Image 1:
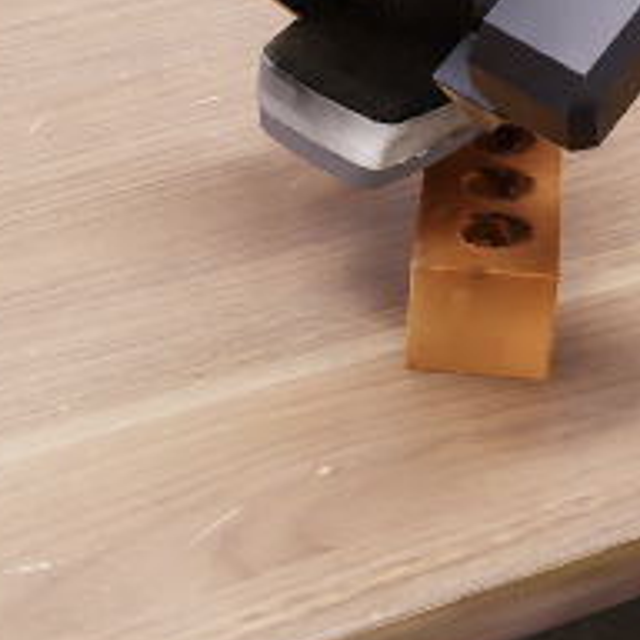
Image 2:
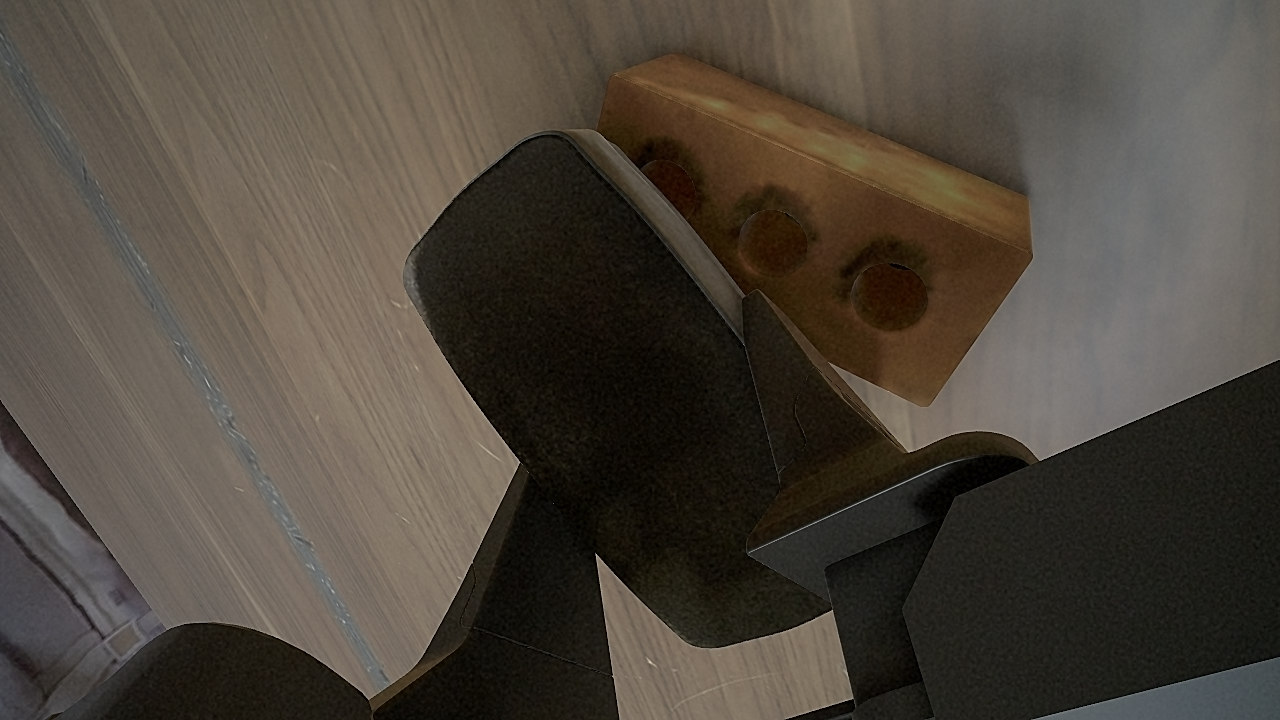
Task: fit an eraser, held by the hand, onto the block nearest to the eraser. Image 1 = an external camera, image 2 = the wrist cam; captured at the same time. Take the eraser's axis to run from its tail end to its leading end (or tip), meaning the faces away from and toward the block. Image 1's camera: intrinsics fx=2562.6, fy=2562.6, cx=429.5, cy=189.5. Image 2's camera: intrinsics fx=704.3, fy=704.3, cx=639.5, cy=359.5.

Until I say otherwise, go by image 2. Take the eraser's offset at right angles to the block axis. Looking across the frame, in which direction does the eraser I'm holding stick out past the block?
To the left.

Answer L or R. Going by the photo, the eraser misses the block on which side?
L

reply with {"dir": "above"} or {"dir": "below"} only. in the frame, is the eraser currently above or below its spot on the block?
{"dir": "below"}

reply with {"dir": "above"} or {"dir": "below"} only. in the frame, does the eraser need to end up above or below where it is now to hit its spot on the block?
{"dir": "above"}

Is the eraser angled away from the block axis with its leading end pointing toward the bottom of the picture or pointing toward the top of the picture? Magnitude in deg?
8.3° down

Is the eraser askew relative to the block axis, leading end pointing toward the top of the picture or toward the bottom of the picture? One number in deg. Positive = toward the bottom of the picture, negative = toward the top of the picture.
8.3

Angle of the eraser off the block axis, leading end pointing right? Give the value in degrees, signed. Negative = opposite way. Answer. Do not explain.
-5.2
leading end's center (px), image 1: (404,101)
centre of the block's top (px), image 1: (491,184)
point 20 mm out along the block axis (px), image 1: (496,129)
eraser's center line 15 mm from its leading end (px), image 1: (414,62)
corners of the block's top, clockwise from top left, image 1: (430,101), (565,112), (560,276), (410,264)
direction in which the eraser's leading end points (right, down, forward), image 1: [-0.22, 0.80, 0.55]
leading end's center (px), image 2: (669,371)
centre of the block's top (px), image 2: (771,245)
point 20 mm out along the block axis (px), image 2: (746,277)
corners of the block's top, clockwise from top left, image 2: (608,68), (1040,253), (927,413), (568,238)
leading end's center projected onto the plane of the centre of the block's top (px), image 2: (702,329)
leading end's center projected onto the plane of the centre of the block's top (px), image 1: (400,164)

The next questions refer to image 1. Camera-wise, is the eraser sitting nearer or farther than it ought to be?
farther

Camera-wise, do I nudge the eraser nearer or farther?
nearer
